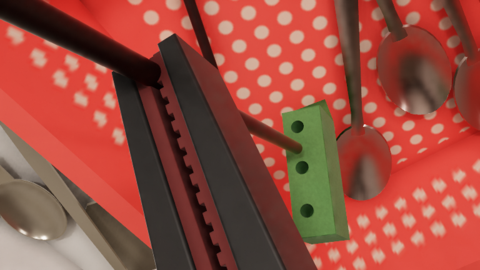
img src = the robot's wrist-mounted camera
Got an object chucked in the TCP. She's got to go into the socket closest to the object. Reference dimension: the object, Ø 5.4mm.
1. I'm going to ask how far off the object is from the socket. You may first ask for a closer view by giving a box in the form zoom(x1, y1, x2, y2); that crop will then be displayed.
zoom(240, 100, 340, 200)
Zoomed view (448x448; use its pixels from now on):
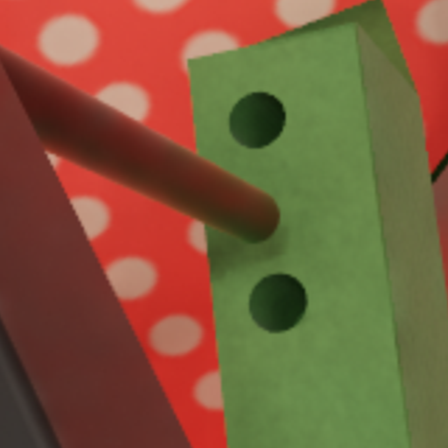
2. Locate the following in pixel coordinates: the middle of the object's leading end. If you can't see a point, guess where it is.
(253, 216)
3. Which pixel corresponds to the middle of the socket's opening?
(277, 302)
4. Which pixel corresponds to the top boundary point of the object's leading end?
(252, 190)
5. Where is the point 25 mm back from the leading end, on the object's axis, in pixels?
(184, 181)
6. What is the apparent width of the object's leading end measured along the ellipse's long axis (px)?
54
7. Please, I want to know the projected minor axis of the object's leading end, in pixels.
52
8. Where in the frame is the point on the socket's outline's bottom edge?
(278, 332)
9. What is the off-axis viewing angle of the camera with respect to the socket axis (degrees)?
22
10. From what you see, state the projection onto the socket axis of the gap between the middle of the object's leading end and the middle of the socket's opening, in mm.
13.7
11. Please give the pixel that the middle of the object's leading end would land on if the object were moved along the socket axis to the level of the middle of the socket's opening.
(294, 249)
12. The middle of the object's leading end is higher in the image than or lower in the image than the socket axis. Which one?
higher
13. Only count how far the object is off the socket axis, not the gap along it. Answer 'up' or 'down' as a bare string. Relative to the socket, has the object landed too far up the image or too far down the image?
up
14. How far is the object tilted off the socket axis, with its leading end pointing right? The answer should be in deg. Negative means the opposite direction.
-3
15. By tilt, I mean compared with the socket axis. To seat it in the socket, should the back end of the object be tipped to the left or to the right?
left
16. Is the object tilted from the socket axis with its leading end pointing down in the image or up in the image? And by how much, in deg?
8° up
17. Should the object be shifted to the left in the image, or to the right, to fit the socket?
It should be shifted to the left.
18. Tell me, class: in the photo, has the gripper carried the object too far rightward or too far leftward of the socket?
It has carried it too far rightward.
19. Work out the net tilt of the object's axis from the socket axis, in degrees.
8
